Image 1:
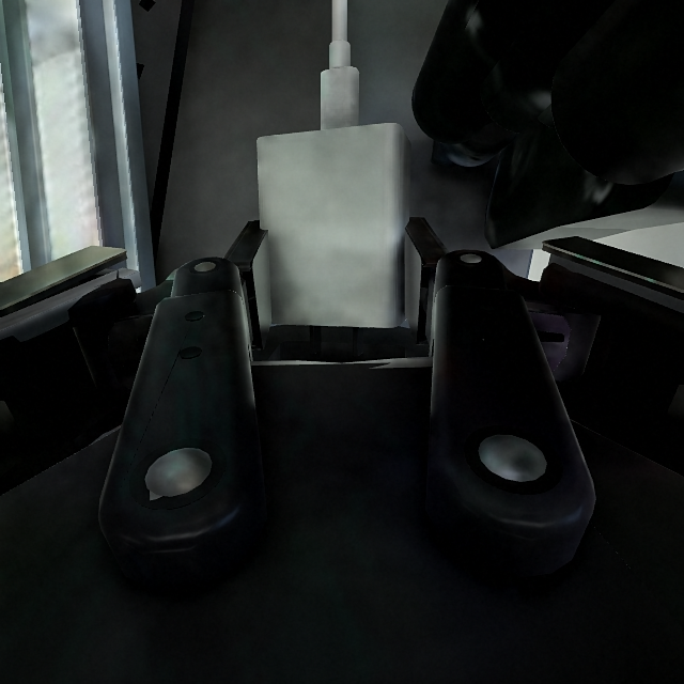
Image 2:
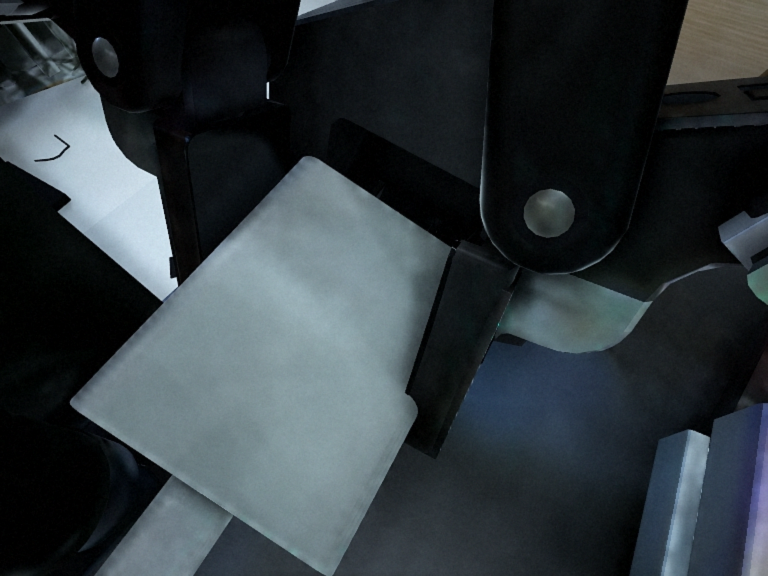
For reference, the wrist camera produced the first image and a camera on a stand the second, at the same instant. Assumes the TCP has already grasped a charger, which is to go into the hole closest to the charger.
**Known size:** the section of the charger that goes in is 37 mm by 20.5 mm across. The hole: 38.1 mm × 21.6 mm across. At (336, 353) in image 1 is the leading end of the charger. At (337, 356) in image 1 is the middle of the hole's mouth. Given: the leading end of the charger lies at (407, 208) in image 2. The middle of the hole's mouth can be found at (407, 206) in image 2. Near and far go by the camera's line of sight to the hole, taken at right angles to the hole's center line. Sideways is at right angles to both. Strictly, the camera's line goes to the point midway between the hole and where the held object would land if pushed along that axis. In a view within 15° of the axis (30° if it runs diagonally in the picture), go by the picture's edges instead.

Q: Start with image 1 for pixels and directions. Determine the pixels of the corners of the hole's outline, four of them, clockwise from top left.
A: (282, 340), (405, 345), (405, 376), (260, 369)
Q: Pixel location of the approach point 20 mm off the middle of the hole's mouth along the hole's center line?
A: (337, 287)
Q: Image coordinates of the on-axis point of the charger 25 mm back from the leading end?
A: (335, 263)
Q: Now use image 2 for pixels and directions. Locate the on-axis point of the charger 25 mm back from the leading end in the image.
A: (335, 309)
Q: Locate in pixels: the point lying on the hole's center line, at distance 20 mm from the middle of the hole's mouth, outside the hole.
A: (352, 267)
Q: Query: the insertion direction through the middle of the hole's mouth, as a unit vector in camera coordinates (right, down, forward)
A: [0.49, -0.62, 0.62]
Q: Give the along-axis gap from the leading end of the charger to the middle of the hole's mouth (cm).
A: 0.1
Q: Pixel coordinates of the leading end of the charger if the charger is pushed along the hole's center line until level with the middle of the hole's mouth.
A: (409, 205)
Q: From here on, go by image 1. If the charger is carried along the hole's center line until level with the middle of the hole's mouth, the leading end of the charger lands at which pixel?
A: (336, 356)
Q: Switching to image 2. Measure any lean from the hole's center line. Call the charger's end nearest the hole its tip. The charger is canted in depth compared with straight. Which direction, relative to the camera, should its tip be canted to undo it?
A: Away from the camera
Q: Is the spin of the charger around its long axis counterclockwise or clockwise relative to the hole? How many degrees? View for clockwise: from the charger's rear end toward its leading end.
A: 9.7° clockwise
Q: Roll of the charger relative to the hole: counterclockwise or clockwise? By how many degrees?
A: 9.7° clockwise
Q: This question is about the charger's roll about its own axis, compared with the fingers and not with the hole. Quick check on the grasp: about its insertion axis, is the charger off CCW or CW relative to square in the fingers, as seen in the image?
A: CW
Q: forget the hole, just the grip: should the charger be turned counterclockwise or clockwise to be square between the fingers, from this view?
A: counterclockwise
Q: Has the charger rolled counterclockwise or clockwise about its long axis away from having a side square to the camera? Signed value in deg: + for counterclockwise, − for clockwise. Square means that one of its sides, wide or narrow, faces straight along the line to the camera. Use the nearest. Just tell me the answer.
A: 3.9
